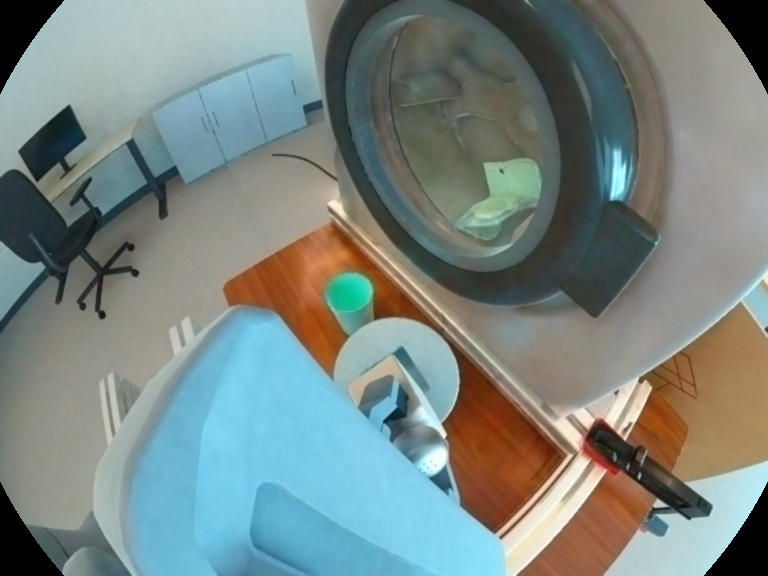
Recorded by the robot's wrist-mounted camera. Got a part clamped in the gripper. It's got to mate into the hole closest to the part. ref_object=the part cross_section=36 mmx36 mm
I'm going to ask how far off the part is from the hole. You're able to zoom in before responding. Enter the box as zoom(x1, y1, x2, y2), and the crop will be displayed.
zoom(220, 300, 450, 530)
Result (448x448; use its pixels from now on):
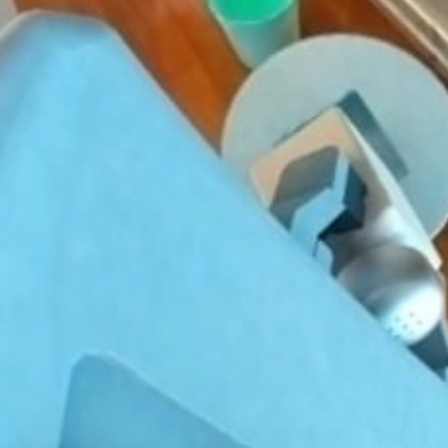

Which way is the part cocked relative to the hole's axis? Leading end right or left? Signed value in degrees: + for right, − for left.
-24

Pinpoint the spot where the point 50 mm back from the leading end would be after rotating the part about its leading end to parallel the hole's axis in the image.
[286, 205]

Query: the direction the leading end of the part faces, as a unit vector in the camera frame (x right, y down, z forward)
[-0.23, -0.16, 0.96]

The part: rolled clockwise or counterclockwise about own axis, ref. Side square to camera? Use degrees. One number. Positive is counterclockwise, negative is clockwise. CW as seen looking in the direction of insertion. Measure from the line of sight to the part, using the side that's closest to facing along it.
11

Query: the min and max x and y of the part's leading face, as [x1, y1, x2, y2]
[246, 102, 391, 234]

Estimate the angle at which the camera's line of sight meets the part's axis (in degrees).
32°

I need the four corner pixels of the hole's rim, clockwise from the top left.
[269, 141], [354, 86], [411, 173], [324, 225]

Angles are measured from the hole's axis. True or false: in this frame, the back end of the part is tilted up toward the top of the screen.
False

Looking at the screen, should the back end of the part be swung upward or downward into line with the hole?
upward

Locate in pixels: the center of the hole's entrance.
[339, 158]

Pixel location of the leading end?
[321, 172]

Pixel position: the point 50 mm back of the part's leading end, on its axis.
[367, 258]

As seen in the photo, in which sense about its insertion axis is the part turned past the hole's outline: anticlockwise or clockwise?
anticlockwise

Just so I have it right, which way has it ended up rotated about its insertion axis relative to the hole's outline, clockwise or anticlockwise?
Anticlockwise

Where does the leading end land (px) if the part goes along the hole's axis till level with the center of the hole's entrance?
[334, 159]
